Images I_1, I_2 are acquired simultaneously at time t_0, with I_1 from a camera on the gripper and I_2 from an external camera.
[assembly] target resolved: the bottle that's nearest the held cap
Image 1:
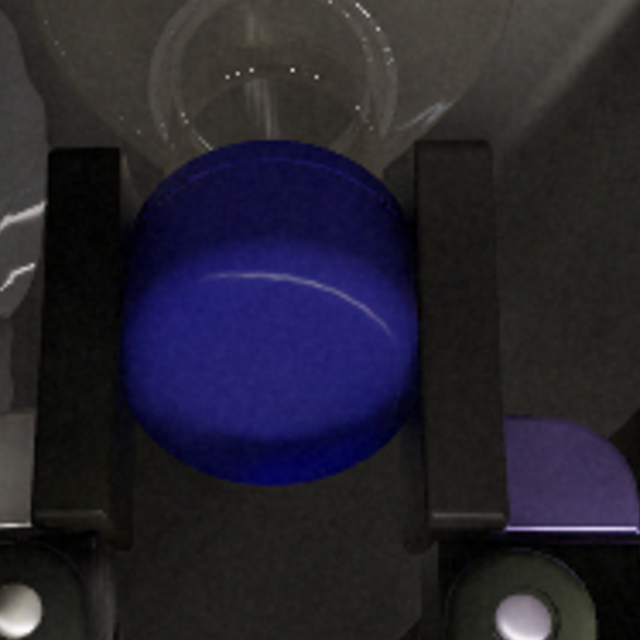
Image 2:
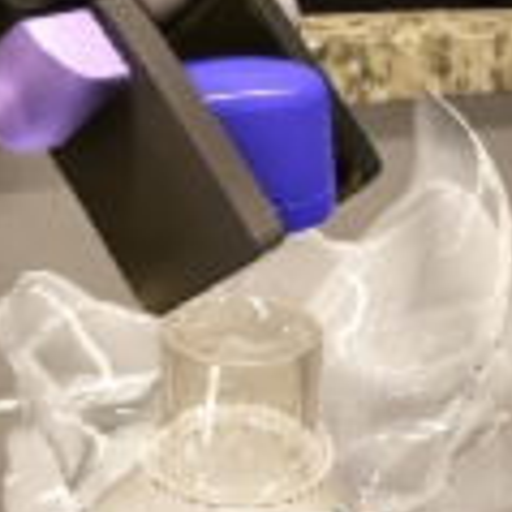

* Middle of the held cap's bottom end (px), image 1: (270, 265)
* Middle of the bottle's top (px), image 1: (273, 166)
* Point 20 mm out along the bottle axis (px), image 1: (274, 256)
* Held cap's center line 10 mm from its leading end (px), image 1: (270, 323)
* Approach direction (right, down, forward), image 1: [0.03, -0.56, 0.83]
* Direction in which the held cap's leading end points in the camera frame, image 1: [0.03, -0.60, 0.80]
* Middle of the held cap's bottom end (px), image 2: (231, 207)
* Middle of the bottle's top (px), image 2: (241, 327)
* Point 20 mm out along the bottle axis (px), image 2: (242, 199)
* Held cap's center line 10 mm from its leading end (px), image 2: (227, 139)
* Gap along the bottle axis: 18.3 mm
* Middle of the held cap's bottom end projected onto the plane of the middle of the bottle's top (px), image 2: (230, 323)
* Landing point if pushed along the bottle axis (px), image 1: (270, 183)
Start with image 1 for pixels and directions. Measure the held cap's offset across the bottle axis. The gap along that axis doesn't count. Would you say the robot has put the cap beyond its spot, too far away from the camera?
Yes
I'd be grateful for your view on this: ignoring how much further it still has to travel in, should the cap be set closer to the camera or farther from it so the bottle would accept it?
closer
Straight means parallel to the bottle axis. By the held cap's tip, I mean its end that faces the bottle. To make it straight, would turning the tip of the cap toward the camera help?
No
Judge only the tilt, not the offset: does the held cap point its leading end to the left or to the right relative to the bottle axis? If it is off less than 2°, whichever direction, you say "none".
none
